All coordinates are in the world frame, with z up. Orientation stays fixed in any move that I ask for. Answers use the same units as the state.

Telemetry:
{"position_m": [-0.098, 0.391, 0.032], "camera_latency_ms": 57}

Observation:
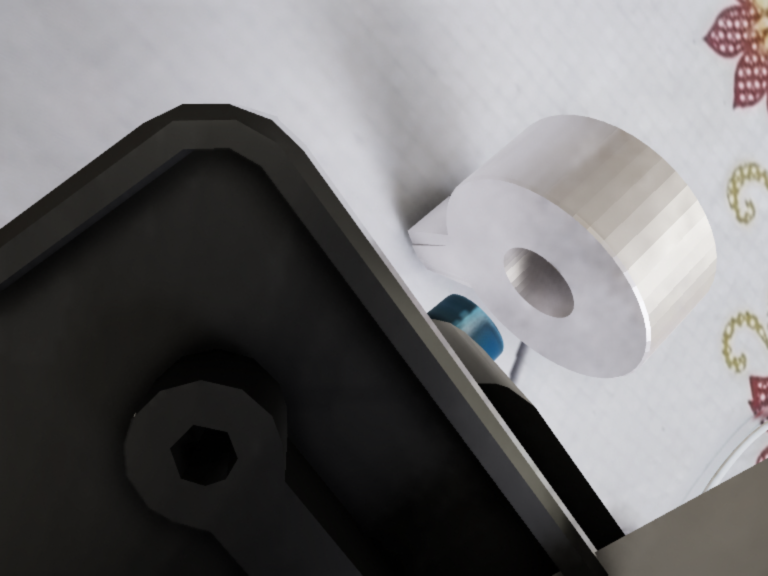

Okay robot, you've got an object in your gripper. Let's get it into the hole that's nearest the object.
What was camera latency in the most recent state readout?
57 ms
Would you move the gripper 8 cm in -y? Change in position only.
[0.000, -0.080, 0.000]
